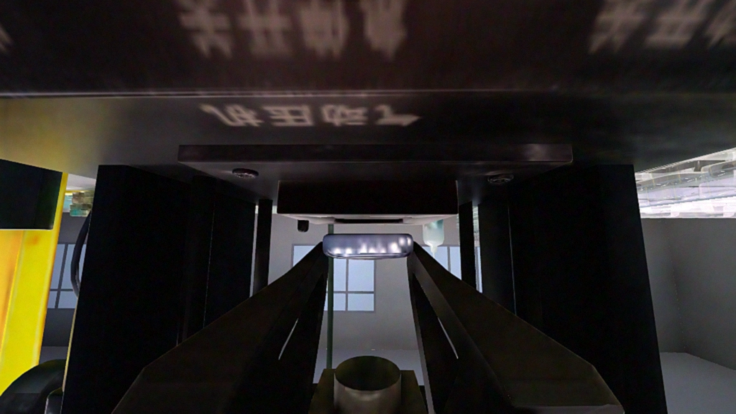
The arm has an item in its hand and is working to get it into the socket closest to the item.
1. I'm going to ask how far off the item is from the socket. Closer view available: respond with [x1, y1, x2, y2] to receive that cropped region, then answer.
[250, 40, 510, 300]
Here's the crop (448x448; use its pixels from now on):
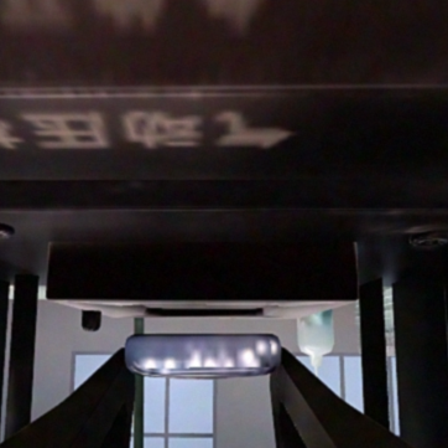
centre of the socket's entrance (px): (203, 311)
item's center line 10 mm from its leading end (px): (201, 371)
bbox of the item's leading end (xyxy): [120, 333, 286, 336]
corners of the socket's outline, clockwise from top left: (116, 304), (288, 305), (264, 316), (145, 316)
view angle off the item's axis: 89°
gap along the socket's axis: 8 mm
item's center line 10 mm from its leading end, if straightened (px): (201, 371)
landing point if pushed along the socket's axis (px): (201, 305)
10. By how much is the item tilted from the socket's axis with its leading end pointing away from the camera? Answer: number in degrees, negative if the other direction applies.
0
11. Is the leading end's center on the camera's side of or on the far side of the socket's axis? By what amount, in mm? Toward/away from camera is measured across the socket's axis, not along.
Hard to tell from this view: probably between 43 mm to the camera's side and 19 mm to the camera's side. A closer look or another angle would help.
